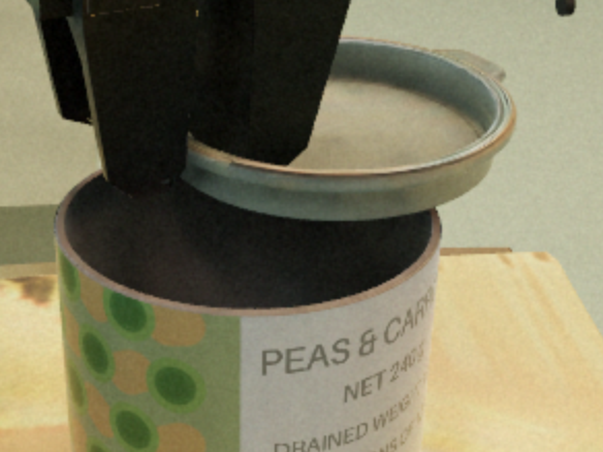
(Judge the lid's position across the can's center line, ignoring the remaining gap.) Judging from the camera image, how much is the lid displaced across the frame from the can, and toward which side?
13 mm toward the right

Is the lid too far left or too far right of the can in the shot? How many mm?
Right, 13 mm

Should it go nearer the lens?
Yes

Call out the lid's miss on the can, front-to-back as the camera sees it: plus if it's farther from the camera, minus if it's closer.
+23 mm
